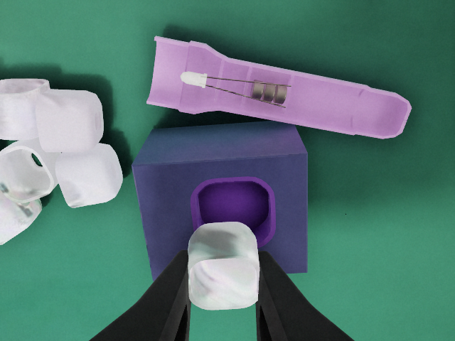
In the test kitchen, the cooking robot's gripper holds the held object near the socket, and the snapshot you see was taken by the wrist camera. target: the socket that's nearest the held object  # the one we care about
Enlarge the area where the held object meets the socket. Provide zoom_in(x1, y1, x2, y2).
zoom_in(130, 120, 310, 300)
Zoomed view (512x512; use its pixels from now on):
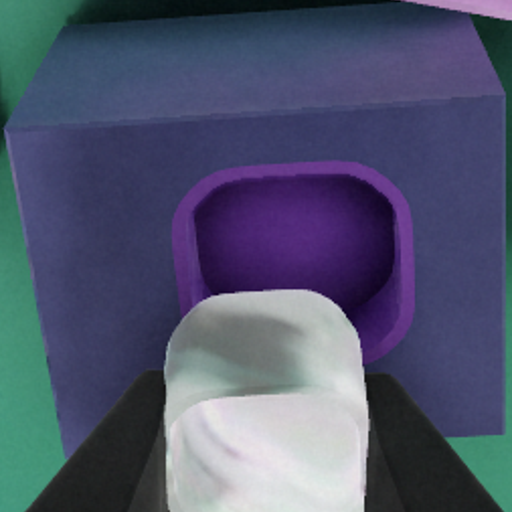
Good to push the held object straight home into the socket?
No. Swing the held object's tail end 6.9° toward the camera, pivoting on its leading end. Move the held object 2.9 mm right and 5.5 mm toward the camera. Then guide it straight in.
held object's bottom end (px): (266, 349)
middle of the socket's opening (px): (294, 271)
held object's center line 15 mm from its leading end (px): (266, 455)
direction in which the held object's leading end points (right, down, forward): [0.00, -0.51, 0.86]
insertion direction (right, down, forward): [0.01, -0.40, 0.92]
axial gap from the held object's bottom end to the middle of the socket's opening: 6.8 mm
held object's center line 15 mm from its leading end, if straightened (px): (263, 440)
